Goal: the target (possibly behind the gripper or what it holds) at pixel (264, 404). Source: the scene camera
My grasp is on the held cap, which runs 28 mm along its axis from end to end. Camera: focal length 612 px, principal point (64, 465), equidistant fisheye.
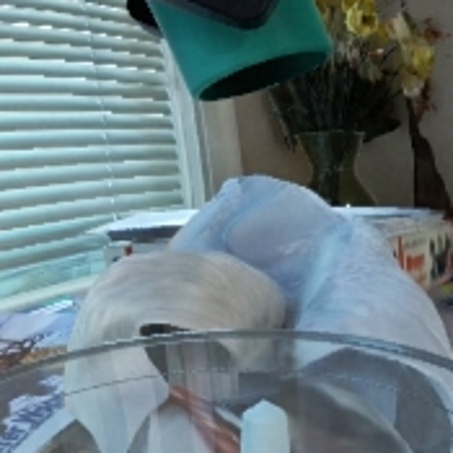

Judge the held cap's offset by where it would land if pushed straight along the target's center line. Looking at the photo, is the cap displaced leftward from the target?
No

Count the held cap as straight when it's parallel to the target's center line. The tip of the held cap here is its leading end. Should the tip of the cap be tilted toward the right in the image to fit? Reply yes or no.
no

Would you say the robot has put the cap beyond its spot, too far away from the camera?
No

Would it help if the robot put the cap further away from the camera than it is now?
Yes

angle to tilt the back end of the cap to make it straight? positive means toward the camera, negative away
+4°
